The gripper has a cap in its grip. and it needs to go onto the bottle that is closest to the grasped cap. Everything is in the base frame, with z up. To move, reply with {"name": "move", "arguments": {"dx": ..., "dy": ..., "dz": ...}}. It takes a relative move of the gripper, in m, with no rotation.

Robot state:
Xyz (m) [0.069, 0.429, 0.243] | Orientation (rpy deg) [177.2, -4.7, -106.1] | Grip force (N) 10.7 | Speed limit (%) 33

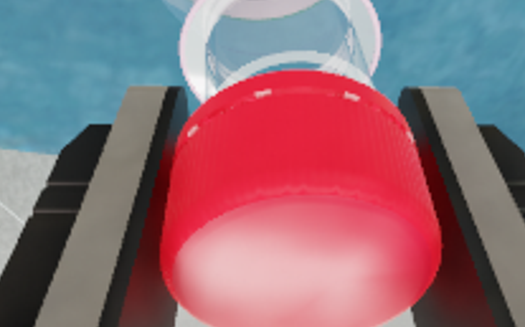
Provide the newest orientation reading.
[177.2, -4.7, -106.1]
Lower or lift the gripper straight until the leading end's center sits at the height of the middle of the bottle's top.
{"name": "move", "arguments": {"dx": 0.000, "dy": 0.000, "dz": -0.008}}
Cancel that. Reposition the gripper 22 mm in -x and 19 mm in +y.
{"name": "move", "arguments": {"dx": -0.022, "dy": 0.019, "dz": 0.000}}
